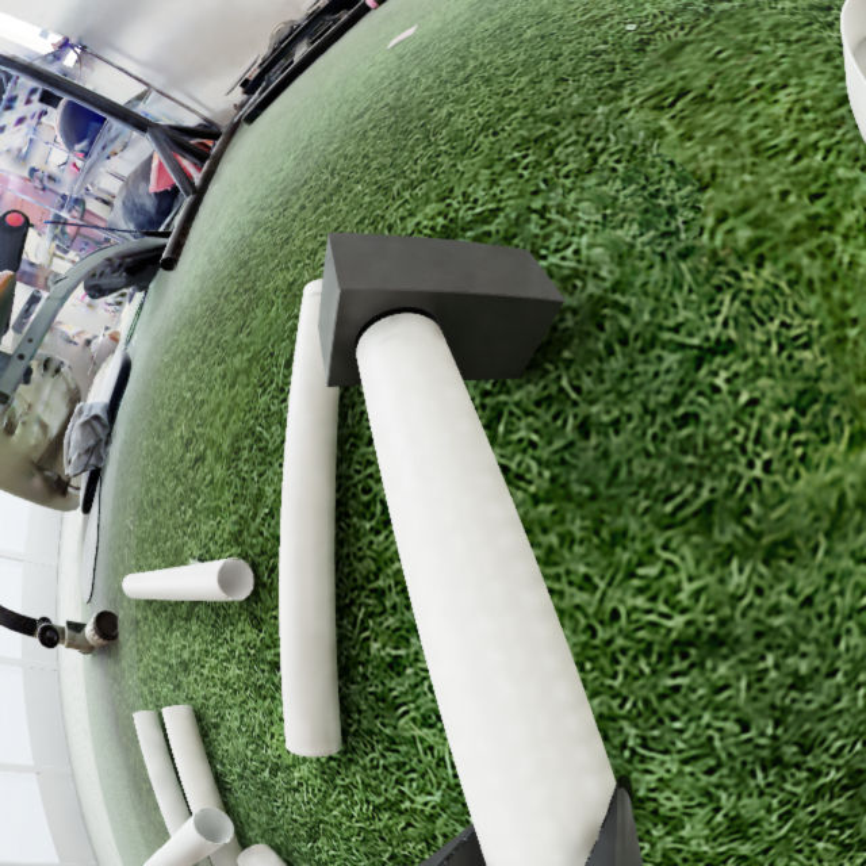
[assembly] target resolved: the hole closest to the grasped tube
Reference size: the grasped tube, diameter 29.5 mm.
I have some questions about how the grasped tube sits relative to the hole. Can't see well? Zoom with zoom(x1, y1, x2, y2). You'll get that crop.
zoom(200, 210, 700, 710)
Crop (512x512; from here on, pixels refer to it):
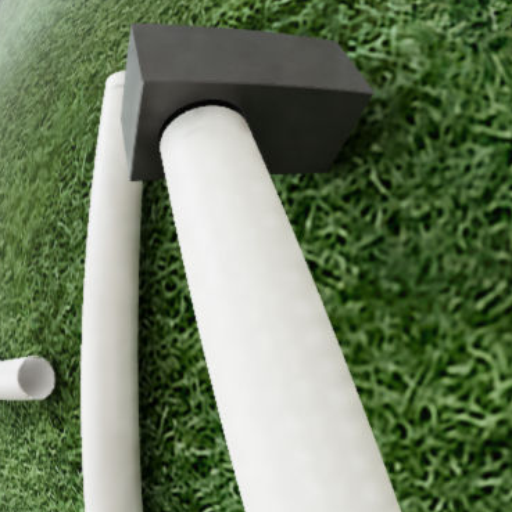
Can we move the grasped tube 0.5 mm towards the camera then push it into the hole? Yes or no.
No. That move goes the wrong way. Swing the grasped tube's rear end 6 degrees away from the camera, pivoting on its leading end. Move the grasped tube 0.5 mm away from the camera. Then push it straight in.
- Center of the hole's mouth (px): (203, 134)
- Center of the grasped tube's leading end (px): (205, 142)
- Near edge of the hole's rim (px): (193, 102)
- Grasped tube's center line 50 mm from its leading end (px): (245, 269)
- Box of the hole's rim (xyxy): [158, 99, 247, 165]
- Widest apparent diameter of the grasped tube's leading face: 91 px
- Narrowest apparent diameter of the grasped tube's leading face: 68 px
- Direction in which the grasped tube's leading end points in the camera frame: [-0.25, -0.77, 0.59]
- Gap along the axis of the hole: 4.1 mm
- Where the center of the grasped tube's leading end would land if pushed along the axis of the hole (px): (202, 133)
